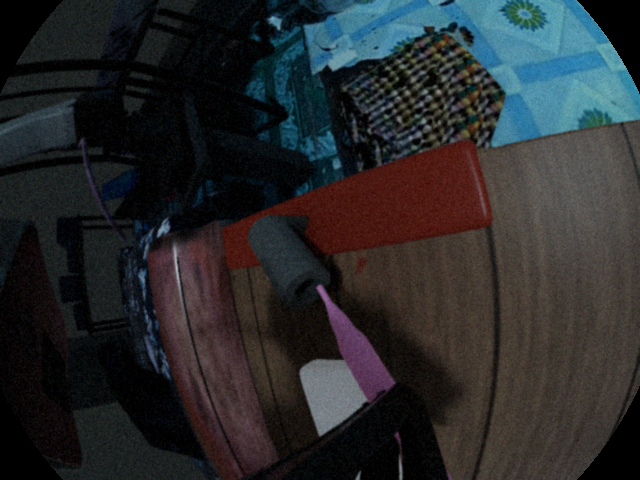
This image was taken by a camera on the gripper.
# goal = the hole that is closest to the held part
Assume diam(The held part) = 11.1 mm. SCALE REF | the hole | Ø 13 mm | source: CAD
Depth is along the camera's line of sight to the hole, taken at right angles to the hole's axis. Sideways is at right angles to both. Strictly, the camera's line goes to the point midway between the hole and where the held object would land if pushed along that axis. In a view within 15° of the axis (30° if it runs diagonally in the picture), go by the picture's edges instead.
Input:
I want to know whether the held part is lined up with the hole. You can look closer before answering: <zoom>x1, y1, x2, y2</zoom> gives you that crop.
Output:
<zoom>280, 240, 410, 370</zoom>
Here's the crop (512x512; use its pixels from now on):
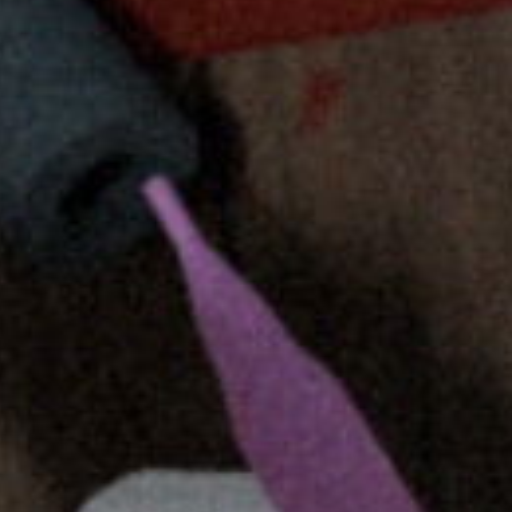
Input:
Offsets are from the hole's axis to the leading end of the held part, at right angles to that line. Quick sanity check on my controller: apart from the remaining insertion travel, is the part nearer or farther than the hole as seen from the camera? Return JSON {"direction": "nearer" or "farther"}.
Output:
{"direction": "nearer"}
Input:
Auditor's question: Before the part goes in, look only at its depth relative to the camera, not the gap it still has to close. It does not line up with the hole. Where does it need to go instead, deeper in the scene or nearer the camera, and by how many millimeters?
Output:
Deeper in the scene, 2.4 mm
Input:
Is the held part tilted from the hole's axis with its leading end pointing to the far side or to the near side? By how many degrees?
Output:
0°
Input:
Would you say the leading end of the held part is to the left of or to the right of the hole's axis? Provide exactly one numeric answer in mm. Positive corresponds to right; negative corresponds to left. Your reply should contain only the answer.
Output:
5.0
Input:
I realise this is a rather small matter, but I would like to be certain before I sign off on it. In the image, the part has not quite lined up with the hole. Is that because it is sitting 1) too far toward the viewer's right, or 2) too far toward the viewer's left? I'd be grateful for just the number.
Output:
1
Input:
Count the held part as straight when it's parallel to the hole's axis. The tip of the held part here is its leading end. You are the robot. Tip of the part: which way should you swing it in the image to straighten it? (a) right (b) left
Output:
b
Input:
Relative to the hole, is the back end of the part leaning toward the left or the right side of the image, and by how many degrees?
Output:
Toward the left side, 7 degrees
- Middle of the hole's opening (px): (107, 194)
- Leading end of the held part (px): (155, 184)
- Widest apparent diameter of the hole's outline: 113 px
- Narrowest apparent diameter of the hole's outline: 63 px
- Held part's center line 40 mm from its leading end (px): (338, 498)
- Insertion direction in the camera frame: [-0.52, -0.55, 0.66]
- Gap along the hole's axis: 4.3 mm
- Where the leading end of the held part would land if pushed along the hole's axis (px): (135, 159)
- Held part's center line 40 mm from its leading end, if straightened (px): (383, 467)
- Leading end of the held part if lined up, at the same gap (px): (126, 220)
